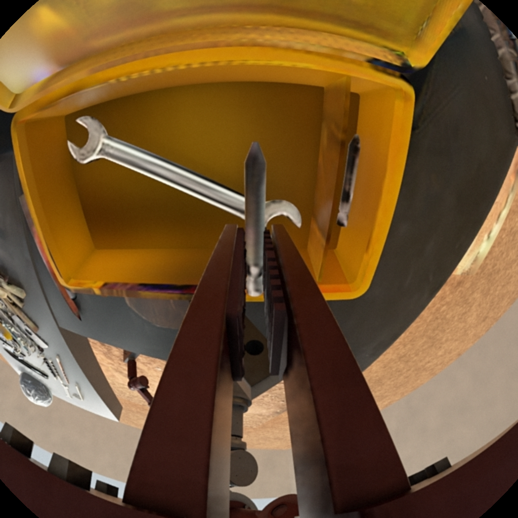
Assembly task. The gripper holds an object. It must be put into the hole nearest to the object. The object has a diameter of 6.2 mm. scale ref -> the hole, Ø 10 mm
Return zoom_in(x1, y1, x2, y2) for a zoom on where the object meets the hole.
zoom_in(150, 200, 370, 420)
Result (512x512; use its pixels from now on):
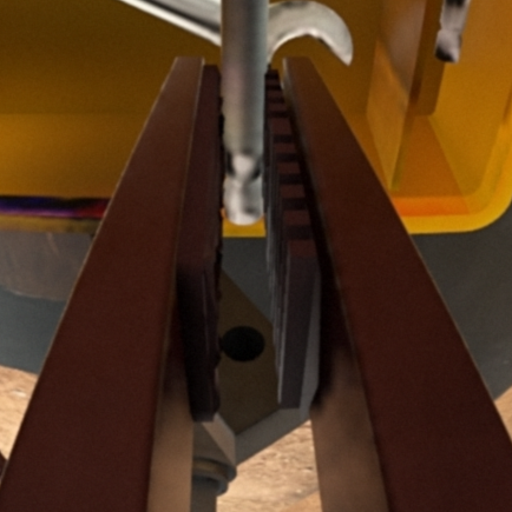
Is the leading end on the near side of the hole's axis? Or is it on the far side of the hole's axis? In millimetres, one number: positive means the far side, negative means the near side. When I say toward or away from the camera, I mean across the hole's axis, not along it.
-4.9
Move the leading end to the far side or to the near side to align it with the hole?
Far side
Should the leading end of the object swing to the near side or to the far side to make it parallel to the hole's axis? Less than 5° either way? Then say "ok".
ok
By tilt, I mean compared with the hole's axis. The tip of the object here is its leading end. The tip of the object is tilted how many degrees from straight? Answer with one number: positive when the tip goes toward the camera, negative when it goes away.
+3°
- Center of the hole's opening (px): [243, 343]
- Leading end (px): [243, 213]
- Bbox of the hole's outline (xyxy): [221, 325, 265, 361]
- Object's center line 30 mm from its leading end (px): [244, 38]
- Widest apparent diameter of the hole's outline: 44 px
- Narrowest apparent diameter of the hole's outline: 36 px
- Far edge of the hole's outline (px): [243, 325]
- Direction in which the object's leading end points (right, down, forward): [-0.01, 0.85, 0.52]
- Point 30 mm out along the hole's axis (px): [243, 254]
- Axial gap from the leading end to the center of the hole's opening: 45.0 mm
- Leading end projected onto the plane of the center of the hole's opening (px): [243, 361]
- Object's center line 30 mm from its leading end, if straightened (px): [244, 43]
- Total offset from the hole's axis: 4.9 mm
